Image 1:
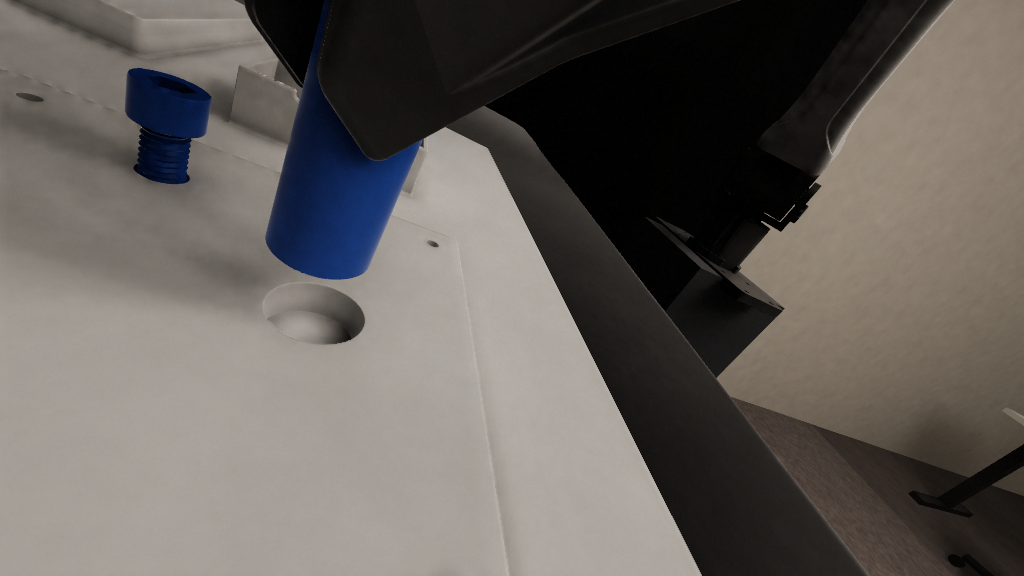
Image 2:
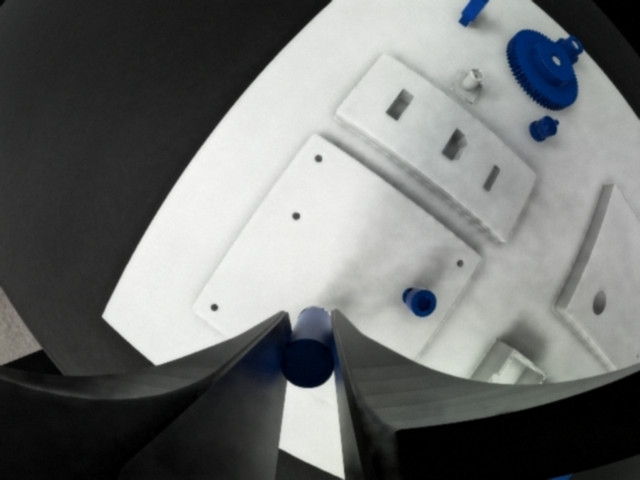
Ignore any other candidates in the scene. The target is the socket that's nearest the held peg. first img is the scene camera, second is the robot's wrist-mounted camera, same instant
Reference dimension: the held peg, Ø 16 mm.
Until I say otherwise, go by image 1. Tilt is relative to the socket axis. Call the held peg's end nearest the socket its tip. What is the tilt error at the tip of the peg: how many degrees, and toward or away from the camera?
3° away from the camera
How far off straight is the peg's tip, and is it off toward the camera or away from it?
3°, away from the camera
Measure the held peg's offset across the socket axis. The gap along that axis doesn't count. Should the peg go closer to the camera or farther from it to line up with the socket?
Farther
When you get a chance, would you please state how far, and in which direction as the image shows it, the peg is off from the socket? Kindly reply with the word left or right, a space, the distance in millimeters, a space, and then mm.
left 2.5 mm
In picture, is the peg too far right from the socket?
No
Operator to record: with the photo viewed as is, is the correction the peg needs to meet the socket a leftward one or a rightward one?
Rightward
